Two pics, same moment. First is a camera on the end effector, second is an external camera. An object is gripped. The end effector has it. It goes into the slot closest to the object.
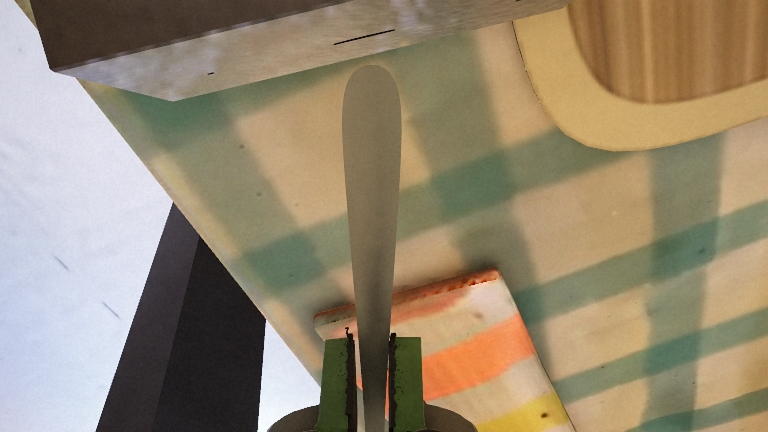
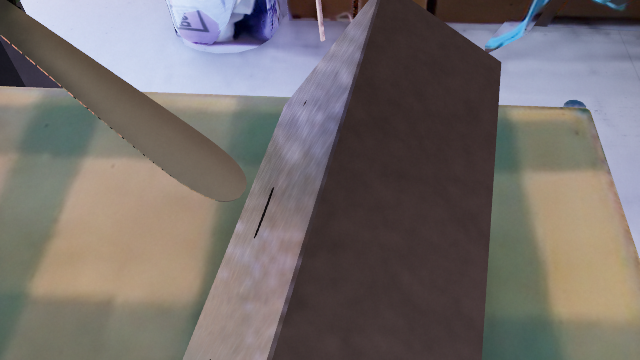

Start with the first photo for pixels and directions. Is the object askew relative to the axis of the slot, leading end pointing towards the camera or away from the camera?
Towards

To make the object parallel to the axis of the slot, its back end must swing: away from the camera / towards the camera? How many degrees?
Towards, 6°

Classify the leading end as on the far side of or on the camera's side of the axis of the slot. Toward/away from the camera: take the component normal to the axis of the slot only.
Camera's side

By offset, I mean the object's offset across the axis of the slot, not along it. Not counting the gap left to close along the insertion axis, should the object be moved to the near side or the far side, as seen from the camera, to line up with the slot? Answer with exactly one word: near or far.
far

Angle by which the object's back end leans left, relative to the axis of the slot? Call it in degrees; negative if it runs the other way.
13

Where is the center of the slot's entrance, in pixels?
(364,36)

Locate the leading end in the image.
(371,64)

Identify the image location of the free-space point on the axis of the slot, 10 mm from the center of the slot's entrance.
(373,75)

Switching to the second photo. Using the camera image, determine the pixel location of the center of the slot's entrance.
(264,211)

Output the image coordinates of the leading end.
(242,193)

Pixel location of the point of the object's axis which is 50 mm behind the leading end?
(75,75)

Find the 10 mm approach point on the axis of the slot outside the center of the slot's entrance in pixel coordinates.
(230,193)

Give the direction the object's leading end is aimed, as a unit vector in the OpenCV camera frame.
[0.81, 0.58, 0.05]

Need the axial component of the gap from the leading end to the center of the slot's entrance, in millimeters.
8 mm

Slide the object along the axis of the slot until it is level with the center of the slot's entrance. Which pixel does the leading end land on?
(268,207)

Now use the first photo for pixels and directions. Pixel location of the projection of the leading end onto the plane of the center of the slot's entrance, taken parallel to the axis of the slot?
(364,34)
